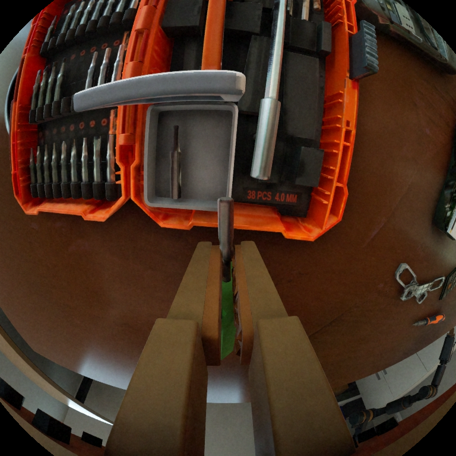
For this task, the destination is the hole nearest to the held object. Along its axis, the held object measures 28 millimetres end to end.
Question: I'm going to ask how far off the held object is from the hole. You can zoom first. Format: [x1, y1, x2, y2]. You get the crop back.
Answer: [180, 190, 350, 360]
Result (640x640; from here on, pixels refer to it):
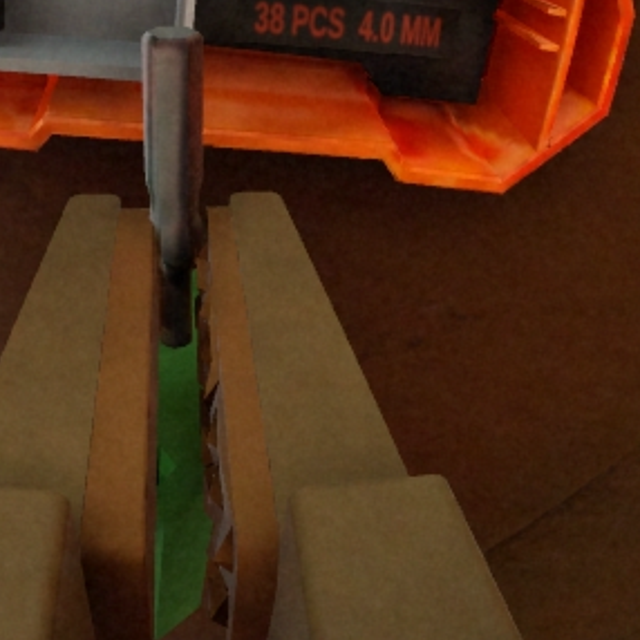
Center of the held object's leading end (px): (176, 341)
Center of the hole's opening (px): (144, 465)
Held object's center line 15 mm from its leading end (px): (174, 191)
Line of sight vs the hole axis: 42 degrees
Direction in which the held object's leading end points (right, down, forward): [0.01, 0.92, 0.39]
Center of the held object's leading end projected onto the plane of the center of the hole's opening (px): (169, 438)

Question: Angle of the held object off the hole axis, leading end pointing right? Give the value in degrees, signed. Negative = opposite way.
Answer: 4

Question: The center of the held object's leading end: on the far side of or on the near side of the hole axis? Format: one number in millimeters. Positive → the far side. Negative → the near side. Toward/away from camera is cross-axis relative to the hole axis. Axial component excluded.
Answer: 3.8

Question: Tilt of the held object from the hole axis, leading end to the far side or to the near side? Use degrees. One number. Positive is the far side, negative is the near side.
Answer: 0
